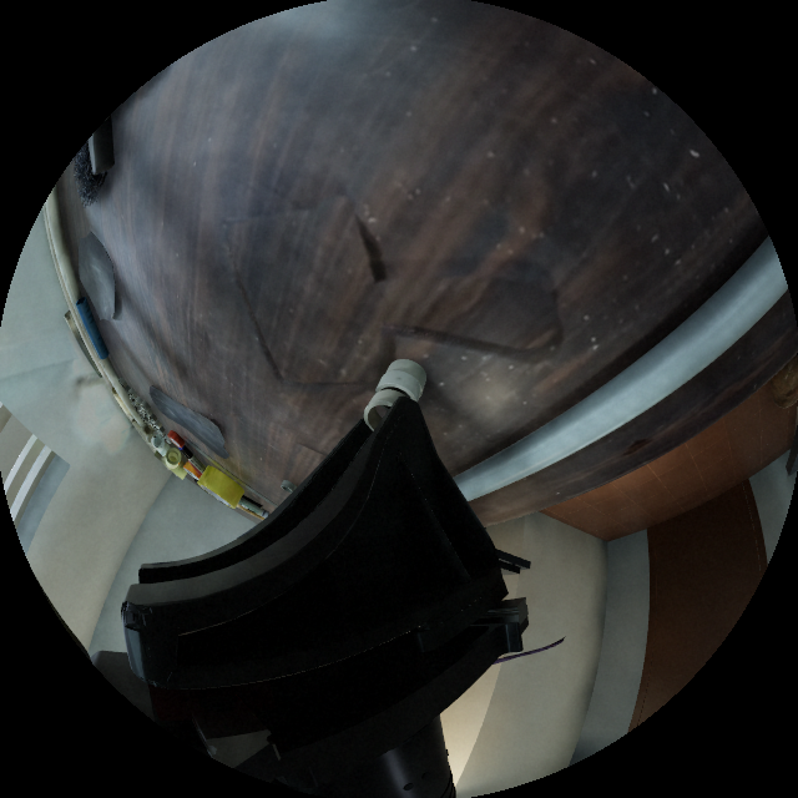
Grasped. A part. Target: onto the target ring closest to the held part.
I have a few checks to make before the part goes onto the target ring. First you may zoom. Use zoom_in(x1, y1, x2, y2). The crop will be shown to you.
zoom_in(300, 320, 430, 450)
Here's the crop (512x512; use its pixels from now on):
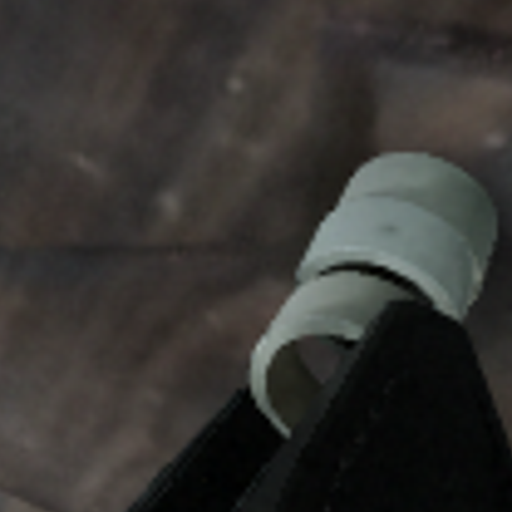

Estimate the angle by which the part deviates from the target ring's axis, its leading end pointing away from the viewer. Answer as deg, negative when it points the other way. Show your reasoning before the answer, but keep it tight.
Leading end at (362, 346)
10 mm back along its center line: (336, 394)
If it were straight, that would be at (336, 409)
The difference has a component of 11.3 px toward the viewer
At about 5.08 px/mm, that's 11.3 / 5.08 = 2.2 mm
Its rear end leans asin(2.2 / 10) = 13° that way, so its leading end points away from the viewer
=> 13
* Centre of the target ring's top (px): (373, 314)
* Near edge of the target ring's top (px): (396, 258)
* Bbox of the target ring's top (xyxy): [292, 249, 458, 372]
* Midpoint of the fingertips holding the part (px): (299, 341)
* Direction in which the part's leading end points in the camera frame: [0.27, -0.52, 0.81]
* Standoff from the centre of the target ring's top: 3.8 mm
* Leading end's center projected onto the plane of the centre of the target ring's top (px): (371, 324)
